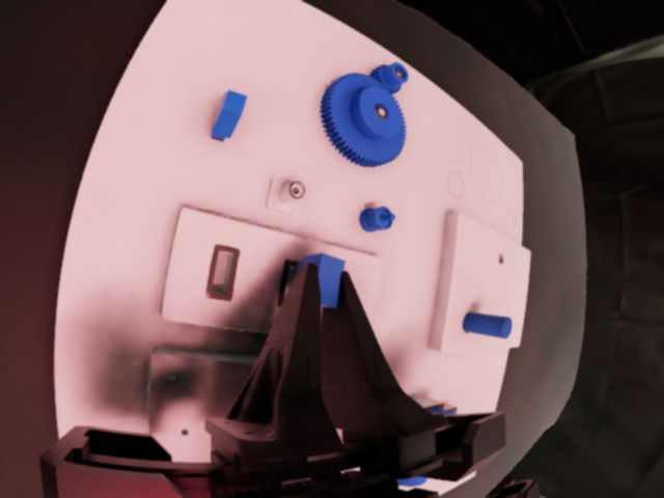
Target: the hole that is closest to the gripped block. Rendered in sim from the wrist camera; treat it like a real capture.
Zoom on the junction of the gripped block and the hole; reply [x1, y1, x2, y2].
[240, 230, 350, 340]
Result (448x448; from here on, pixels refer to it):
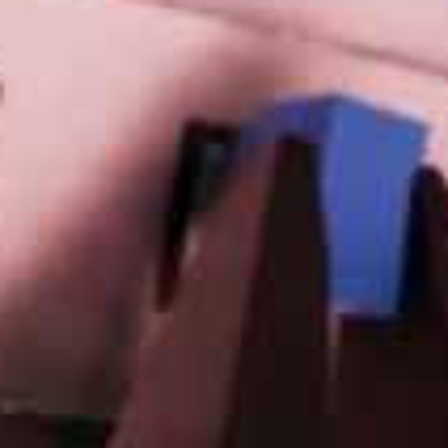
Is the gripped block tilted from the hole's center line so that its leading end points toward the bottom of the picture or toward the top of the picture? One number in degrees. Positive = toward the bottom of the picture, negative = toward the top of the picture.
5
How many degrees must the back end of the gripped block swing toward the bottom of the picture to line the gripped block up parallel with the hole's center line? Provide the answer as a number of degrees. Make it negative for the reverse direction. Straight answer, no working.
5
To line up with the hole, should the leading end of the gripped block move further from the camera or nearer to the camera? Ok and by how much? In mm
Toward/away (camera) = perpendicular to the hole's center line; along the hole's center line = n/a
Nearer, 0.1 mm
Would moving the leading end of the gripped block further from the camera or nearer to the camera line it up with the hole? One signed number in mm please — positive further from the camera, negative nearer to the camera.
-0.1
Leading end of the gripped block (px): (241, 209)
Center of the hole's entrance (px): (226, 223)
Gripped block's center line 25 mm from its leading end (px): (354, 206)
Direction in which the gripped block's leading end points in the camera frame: [-0.56, 0.10, 0.82]
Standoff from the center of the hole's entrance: 3.2 mm
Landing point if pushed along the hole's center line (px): (230, 207)
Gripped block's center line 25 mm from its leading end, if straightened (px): (348, 227)
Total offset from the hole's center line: 2.0 mm
